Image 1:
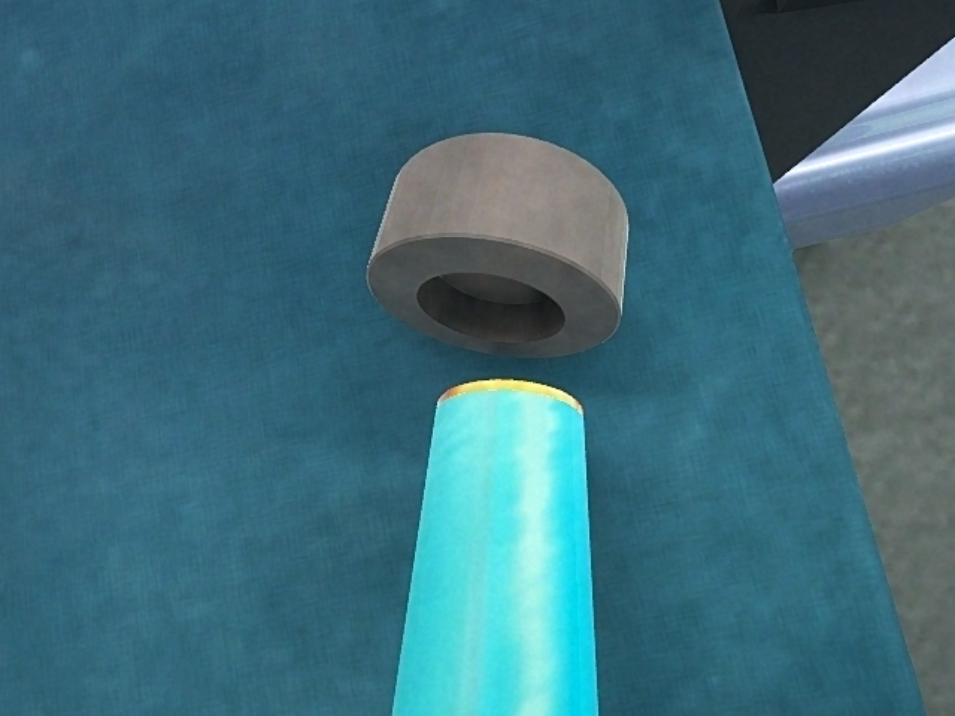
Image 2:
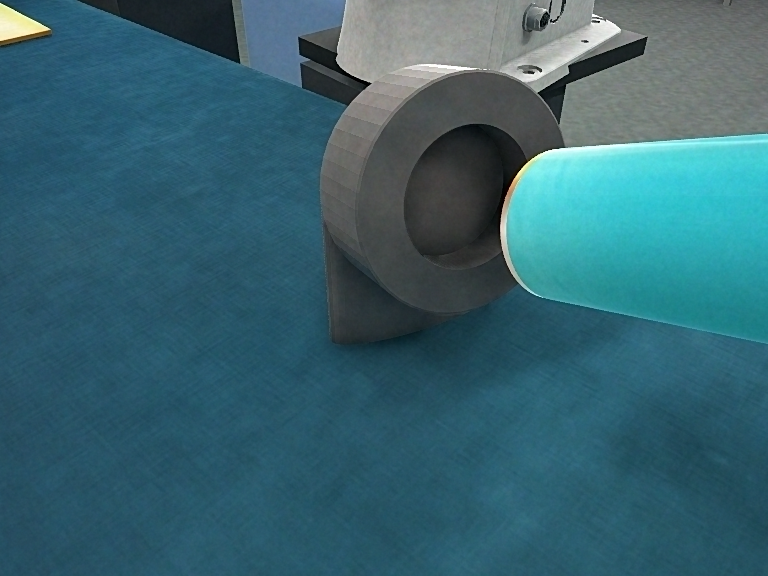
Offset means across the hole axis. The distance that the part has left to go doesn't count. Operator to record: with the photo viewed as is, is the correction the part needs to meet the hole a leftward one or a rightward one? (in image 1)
Leftward
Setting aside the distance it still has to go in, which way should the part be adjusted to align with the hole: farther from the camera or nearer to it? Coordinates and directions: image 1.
Nearer
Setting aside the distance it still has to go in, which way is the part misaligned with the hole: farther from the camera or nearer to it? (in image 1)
Farther
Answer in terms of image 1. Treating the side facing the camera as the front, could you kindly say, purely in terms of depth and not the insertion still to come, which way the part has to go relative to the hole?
Toward the front
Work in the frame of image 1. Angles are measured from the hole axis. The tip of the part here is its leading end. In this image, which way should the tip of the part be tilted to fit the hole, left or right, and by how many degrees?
Right, 6 degrees
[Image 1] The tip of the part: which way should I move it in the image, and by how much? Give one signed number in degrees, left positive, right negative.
-6°
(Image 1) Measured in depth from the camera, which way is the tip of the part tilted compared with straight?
Away from the camera
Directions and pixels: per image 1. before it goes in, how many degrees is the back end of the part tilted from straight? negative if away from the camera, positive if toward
+11°
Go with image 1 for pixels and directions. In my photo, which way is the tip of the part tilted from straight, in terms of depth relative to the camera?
Away from the camera
